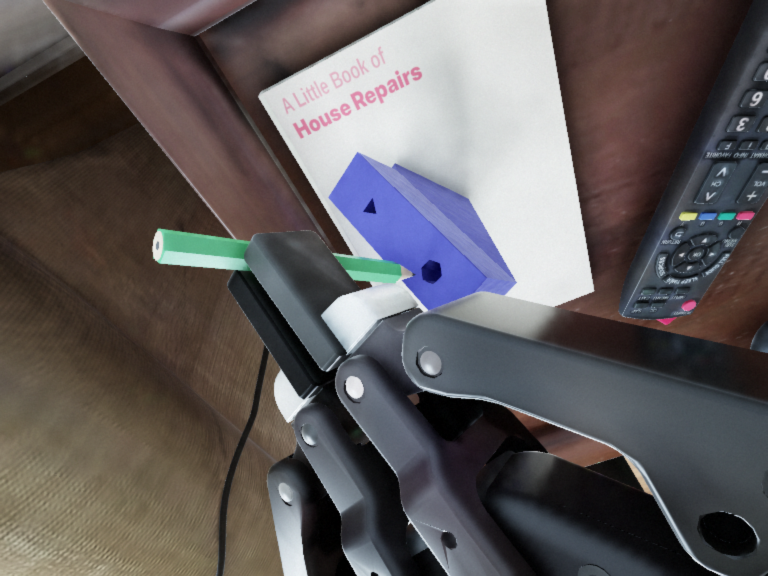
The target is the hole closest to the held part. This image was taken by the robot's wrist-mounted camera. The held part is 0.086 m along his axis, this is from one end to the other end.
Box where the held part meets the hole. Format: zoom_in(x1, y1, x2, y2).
zoom_in(360, 190, 490, 320)
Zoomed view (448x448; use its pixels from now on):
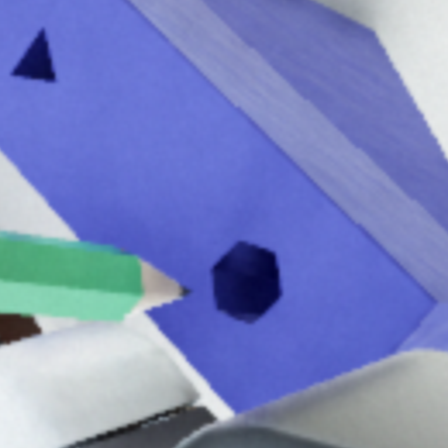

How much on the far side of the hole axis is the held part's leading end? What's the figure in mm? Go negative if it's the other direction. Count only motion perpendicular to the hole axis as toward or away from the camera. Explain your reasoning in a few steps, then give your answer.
Leading end at (190, 292), hole at (245, 282)
Gap along the axis ≈ 1.4 mm
Pushed straight in, it lands at (196, 293)
Its miss has a component of 46.9 px to the far side
Scale that way ≈ 8.25 px/mm
Offset = 46.9 / 8.25 = 5.7 mm
Answer: 5.7

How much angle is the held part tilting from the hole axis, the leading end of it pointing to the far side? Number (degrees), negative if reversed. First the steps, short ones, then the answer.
Leading end at (190, 292)
20 mm back along its center line: (54, 277)
If it were straight, that would be at (77, 277)
The difference has a component of 24.8 px to the far side
At about 8.46 px/mm, that's 24.8 / 8.46 = 2.9 mm
Its back end leans asin(2.9 / 20) = 8° that way, so its leading end points to the near side
Answer: -8

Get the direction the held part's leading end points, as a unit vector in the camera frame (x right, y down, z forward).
[0.70, 0.05, 0.71]

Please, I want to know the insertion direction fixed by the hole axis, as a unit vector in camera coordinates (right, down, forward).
[0.59, 0.04, 0.81]
